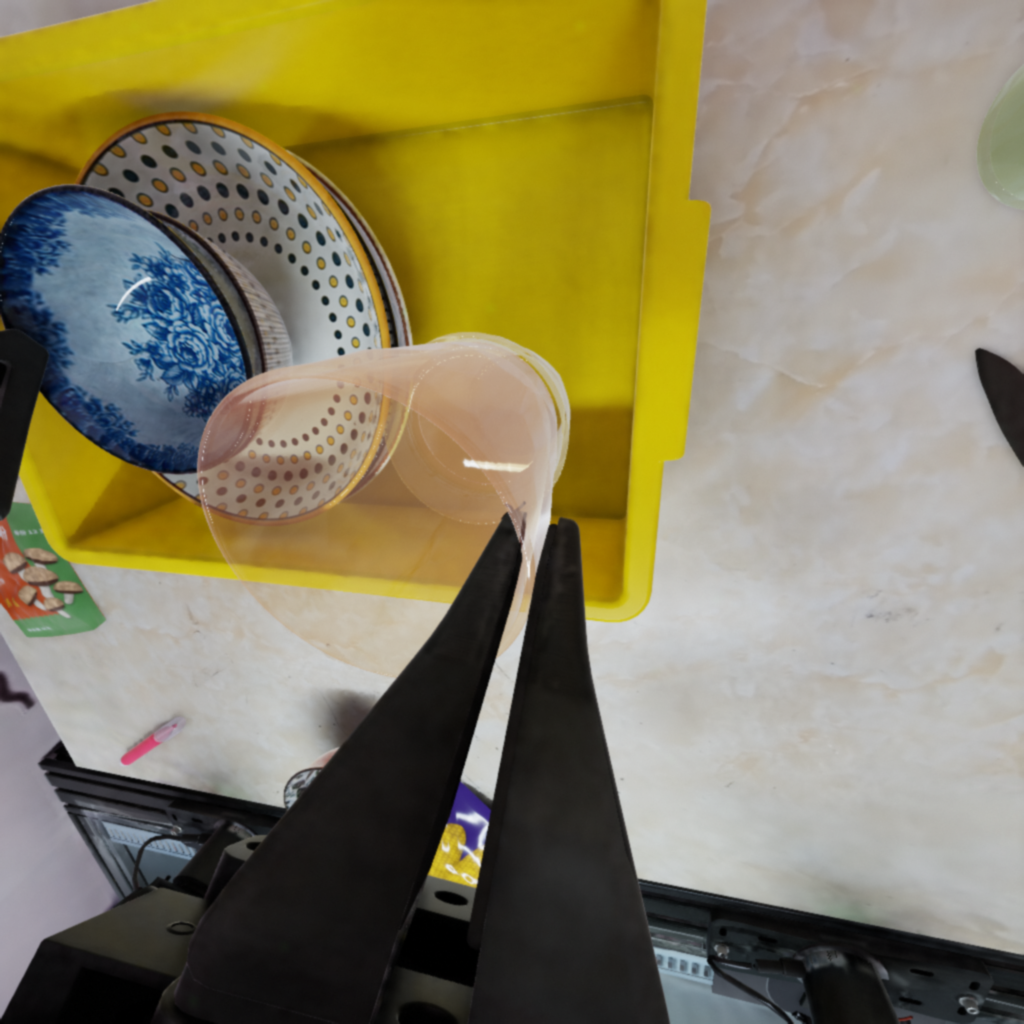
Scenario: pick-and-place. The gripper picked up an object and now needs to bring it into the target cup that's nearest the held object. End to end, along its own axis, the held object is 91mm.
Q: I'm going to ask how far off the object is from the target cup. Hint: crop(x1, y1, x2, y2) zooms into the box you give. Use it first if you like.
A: crop(240, 150, 700, 610)
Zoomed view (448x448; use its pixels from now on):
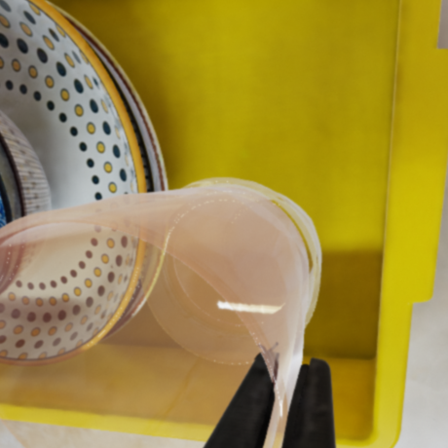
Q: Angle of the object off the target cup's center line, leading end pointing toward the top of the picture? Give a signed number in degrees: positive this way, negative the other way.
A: +9
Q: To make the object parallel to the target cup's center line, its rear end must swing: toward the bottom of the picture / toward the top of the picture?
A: Up
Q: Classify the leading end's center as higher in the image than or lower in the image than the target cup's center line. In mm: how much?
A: Higher, 8.4 mm
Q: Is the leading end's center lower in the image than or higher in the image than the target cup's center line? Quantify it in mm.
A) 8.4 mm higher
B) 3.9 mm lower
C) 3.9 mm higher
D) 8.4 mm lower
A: A
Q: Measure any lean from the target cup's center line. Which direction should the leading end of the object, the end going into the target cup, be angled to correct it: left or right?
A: left
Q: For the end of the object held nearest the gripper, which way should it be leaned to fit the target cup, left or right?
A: right
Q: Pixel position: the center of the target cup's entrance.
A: (225, 278)
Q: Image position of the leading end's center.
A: (234, 266)
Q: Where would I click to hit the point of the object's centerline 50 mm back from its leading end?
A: (183, 319)
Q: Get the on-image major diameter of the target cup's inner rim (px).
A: 182 px
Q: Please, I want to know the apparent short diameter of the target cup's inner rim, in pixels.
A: 166 px
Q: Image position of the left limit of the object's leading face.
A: (164, 262)
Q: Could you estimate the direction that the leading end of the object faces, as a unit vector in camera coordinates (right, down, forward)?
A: [0.26, -0.49, 0.83]
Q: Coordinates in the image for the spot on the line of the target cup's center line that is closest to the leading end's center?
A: (214, 285)
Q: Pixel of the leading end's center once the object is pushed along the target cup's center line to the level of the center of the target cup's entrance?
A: (244, 260)
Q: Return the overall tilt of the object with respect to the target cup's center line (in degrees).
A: 9°
